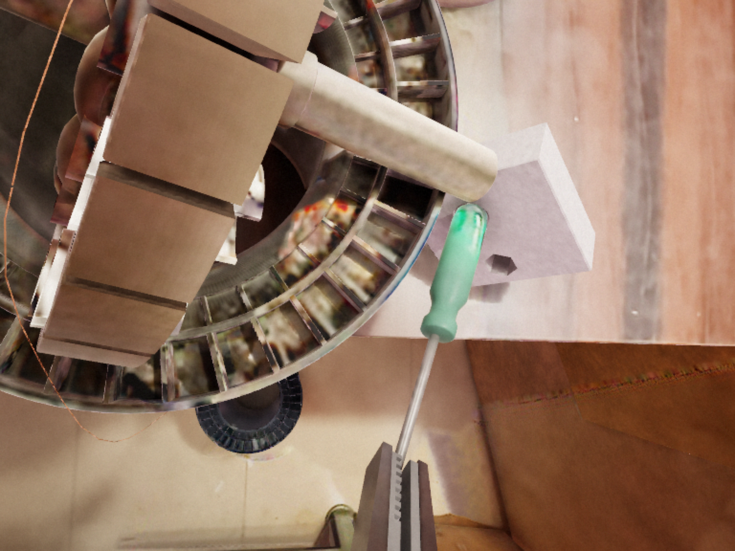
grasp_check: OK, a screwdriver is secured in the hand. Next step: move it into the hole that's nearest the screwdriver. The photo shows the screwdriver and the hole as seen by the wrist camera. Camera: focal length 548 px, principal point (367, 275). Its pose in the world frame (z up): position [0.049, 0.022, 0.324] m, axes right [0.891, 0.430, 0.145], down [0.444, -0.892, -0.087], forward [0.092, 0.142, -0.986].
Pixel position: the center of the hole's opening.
(471, 216)
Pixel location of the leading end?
(473, 210)
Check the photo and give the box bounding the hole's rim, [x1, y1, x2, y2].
[453, 203, 489, 229]
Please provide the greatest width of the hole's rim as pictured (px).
37
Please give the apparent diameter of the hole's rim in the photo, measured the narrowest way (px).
26
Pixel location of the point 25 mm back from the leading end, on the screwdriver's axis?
(460, 254)
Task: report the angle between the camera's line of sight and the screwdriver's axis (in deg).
49
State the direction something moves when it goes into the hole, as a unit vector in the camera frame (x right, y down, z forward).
[0.32, -0.75, 0.58]
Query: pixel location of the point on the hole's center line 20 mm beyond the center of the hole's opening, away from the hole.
(461, 248)
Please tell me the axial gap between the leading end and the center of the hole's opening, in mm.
2.1
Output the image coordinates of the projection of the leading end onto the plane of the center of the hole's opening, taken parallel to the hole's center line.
(474, 207)
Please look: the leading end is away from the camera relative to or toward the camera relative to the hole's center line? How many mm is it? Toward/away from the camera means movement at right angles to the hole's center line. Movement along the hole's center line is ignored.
6.1 mm toward
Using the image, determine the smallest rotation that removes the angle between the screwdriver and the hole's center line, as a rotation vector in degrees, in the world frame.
[-4, -1, -1]
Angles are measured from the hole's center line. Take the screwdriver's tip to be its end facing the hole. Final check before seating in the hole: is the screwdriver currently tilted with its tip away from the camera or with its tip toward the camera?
It is tilted with its tip 5° toward the camera.
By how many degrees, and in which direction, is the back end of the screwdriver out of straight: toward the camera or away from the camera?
5°, away from the camera
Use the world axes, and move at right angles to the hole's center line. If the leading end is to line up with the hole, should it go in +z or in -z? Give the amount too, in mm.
5.2 mm -z
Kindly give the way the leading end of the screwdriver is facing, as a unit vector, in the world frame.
[-0.03, 0.92, -0.39]
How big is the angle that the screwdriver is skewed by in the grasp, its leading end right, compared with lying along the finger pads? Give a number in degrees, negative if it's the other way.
-4
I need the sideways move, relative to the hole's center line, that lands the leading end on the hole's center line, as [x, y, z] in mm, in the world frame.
[1.7, -2.7, -5.2]
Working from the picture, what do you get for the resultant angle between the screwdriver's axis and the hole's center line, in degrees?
5
